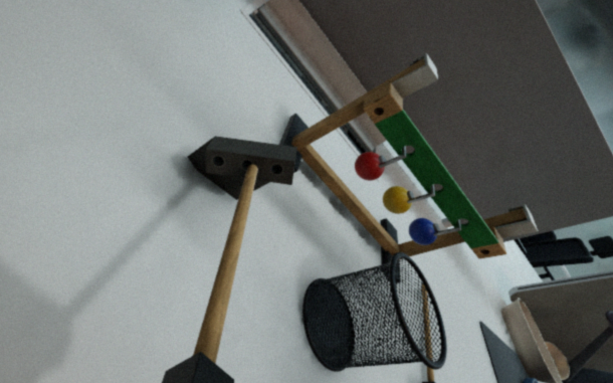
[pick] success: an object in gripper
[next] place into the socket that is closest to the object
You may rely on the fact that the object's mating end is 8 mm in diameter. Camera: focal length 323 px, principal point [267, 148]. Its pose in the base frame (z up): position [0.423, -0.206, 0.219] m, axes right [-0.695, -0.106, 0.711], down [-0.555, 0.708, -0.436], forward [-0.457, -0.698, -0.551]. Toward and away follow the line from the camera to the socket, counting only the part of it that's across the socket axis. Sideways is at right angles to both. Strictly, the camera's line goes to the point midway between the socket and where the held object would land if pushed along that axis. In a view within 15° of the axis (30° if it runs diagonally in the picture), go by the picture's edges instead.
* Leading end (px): [252, 168]
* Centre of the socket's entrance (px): [247, 165]
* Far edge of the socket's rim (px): [245, 169]
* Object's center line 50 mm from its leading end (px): [244, 202]
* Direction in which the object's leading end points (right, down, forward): [0.07, -0.37, 0.93]
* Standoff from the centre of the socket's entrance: 3.6 mm
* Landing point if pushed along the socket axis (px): [253, 166]
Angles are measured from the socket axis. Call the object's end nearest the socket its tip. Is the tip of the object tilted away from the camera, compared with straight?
Yes
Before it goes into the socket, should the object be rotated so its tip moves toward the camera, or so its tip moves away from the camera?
It should be rotated so its tip moves toward the camera.
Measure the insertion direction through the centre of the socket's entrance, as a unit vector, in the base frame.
[-0.28, -0.94, -0.22]
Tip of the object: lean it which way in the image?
Right
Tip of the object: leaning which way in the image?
Left
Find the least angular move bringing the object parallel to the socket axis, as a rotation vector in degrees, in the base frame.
[-5, 1, 0]
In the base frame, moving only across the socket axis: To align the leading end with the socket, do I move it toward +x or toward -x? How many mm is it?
+x, 3.7 mm
